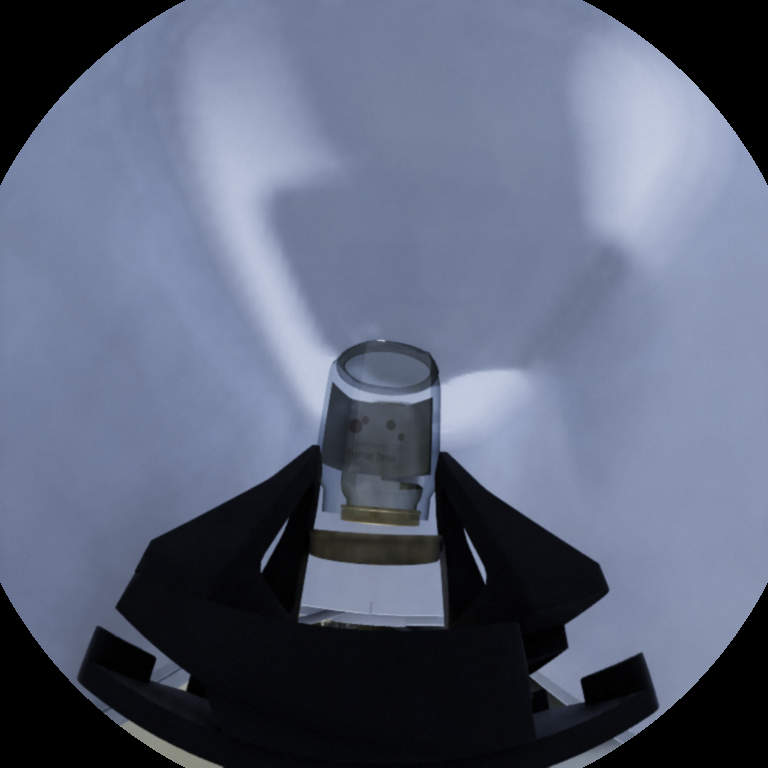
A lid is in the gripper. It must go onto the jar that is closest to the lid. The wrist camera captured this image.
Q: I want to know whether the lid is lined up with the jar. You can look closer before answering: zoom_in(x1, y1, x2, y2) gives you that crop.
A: zoom_in(290, 430, 490, 630)
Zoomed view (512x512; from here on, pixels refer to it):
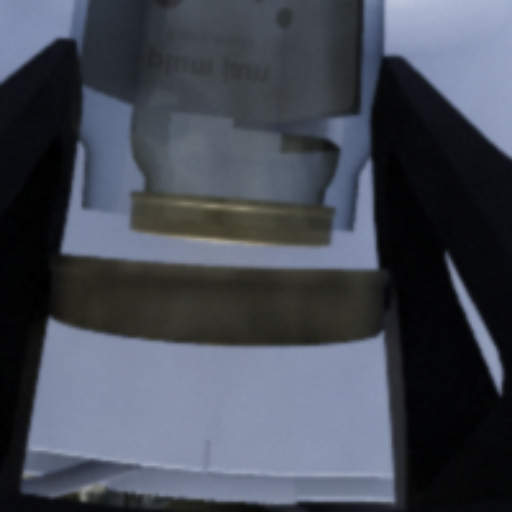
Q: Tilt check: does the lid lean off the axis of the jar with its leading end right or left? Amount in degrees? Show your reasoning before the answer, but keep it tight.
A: Leading end at (218, 267)
10 mm back along its center line: (215, 334)
If it were straight, that would be at (212, 334)
The difference has a component of 2.5 px right
At about 7.13 px/mm, that's 2.5 / 7.13 = 0.4 mm
Its rear end leans asin(0.4 / 10) = 2° that way, so its leading end points left
Answer: Left, 2°
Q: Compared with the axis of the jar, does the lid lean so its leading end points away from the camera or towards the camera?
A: Away
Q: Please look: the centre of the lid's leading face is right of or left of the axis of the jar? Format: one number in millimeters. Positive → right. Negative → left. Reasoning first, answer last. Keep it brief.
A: Leading end at (218, 267), jar at (217, 223)
Gap along the axis ≈ 6.4 mm
Pushed straight on, it lands at (222, 224)
Its miss has a component of 4.9 px right
Scale that way ≈ 6.81 px/mm
Offset = 4.9 / 6.81 = 0.7 mm
Answer: 0.7
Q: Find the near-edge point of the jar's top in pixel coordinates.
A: (216, 223)
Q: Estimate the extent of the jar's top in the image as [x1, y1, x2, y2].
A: [81, 208, 353, 231]
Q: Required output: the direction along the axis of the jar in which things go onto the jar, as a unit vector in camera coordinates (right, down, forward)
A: [0.08, -0.90, 0.43]
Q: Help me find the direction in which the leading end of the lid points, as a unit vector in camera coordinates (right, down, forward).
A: [0.04, -0.87, 0.49]
